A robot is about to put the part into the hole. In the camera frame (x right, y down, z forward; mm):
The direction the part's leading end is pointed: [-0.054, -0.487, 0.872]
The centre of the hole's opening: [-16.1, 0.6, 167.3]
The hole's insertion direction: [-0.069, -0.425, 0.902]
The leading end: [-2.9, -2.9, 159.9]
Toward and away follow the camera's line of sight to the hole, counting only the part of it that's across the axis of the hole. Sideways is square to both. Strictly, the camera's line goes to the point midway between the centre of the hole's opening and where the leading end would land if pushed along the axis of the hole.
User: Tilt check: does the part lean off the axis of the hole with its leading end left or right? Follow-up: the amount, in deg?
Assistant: Right, 1°

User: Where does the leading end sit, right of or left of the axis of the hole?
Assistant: Right

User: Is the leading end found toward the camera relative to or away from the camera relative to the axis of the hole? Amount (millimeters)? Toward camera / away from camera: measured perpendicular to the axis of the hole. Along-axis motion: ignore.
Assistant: Toward, 6.1 mm

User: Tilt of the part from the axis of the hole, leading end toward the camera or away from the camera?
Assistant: Toward
